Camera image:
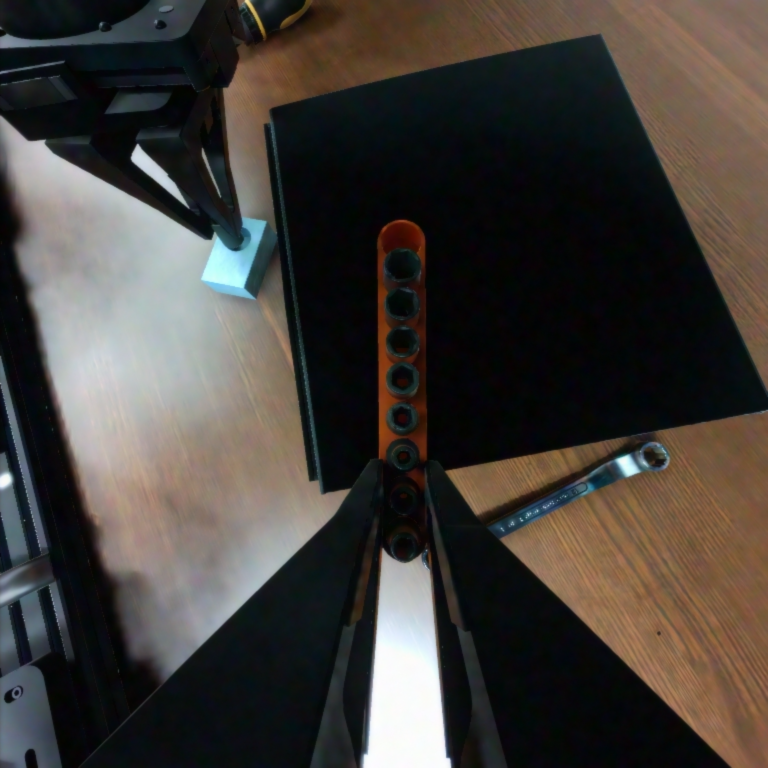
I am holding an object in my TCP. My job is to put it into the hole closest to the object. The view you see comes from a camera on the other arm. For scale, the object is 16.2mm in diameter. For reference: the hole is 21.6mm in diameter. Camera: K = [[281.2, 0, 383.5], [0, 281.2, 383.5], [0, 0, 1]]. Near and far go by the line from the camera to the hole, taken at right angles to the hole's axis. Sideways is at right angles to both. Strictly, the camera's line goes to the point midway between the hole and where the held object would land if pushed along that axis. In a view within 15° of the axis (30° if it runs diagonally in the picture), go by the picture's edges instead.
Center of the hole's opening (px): (237, 239)
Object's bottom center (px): (234, 241)
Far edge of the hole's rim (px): (230, 230)
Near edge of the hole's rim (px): (245, 248)
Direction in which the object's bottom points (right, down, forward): [0.06, 0.39, 0.92]
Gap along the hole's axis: 4.2 mm
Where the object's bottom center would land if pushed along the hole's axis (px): (237, 244)
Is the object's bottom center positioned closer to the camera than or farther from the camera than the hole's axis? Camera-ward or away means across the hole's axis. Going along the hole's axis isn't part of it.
Closer
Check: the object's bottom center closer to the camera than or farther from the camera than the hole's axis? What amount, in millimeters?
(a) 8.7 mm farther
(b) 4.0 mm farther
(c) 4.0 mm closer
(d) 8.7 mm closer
c
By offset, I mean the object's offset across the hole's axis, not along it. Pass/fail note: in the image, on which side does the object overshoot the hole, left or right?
Left
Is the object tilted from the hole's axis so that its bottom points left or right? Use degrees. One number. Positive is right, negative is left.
-8
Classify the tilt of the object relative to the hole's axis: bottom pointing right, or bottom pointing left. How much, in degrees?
Left, 8°
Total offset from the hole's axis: 5.0 mm
